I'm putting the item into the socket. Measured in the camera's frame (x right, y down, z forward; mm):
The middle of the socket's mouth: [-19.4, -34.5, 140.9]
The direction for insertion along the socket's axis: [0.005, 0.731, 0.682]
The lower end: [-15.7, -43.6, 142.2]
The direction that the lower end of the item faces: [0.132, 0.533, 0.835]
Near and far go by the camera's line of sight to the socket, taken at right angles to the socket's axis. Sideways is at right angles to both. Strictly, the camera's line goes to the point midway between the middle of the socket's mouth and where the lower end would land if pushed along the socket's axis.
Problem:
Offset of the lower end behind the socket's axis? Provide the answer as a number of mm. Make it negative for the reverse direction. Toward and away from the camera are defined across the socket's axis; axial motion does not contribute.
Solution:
6.7

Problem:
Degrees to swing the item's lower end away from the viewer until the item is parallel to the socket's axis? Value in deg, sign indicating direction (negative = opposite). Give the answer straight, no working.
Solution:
-13.3

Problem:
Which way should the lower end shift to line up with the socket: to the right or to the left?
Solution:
left

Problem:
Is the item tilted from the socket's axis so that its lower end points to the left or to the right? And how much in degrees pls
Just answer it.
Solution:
9.2° right
